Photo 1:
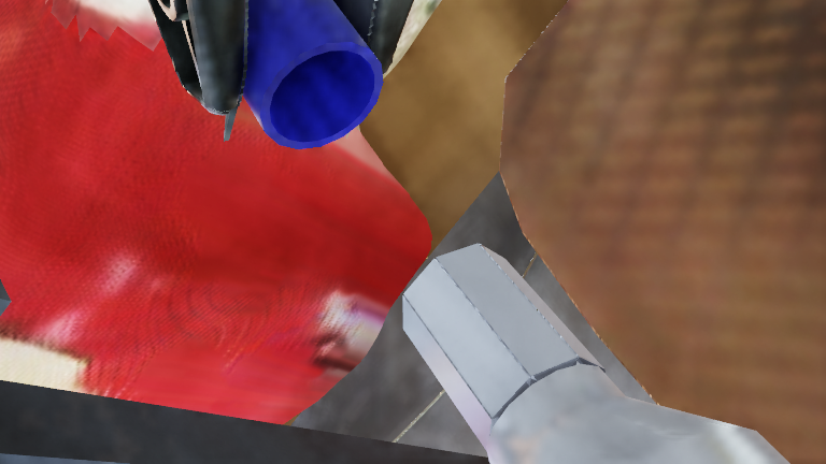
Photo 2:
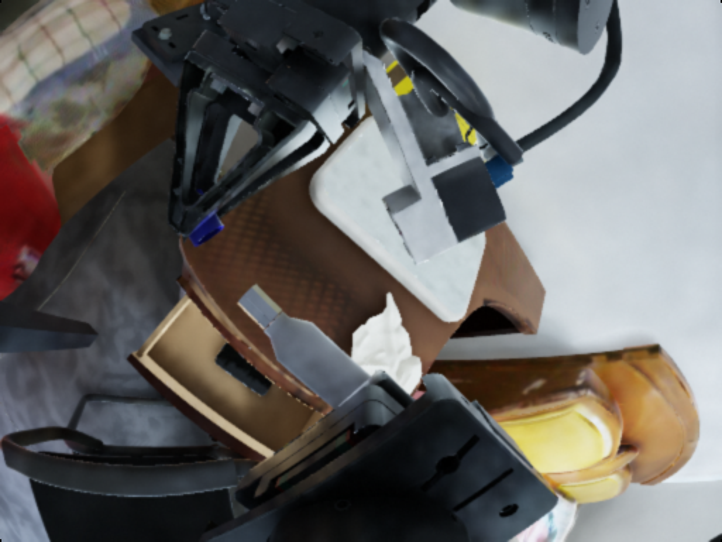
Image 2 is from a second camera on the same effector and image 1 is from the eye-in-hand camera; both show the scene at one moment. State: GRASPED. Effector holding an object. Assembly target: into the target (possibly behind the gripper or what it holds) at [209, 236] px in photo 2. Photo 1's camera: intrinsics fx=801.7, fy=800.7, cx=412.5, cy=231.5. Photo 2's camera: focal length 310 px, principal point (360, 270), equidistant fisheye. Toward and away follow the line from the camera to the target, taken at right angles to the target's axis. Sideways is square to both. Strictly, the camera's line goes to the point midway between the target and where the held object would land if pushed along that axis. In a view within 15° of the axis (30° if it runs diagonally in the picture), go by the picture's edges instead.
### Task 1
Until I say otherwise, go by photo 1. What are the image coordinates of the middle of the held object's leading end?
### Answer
(454, 293)
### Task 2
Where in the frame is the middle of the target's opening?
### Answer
(323, 98)
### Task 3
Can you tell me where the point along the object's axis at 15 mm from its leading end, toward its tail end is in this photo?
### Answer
(529, 387)
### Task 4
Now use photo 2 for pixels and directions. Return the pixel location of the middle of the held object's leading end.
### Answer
(246, 293)
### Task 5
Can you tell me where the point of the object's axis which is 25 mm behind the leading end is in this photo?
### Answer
(282, 329)
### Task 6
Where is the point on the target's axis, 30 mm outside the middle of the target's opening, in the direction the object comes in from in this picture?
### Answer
(242, 286)
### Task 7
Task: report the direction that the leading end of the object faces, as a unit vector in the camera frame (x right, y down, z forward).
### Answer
[-0.71, -0.70, -0.10]
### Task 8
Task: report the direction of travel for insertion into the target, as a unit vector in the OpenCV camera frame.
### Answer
[-0.53, -0.82, -0.21]
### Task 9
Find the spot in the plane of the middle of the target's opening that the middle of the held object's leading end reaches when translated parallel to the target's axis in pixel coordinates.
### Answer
(208, 236)
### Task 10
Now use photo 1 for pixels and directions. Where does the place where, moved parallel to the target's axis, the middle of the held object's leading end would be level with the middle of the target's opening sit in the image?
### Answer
(323, 99)
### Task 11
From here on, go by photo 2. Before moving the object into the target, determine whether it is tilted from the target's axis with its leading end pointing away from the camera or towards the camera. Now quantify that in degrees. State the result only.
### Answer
10° away
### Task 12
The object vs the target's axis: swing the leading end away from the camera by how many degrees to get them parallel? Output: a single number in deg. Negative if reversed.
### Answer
-10
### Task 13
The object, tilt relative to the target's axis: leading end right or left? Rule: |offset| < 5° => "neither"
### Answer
left
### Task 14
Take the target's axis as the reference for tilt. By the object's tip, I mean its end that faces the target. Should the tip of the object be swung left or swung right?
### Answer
It should be swung right.
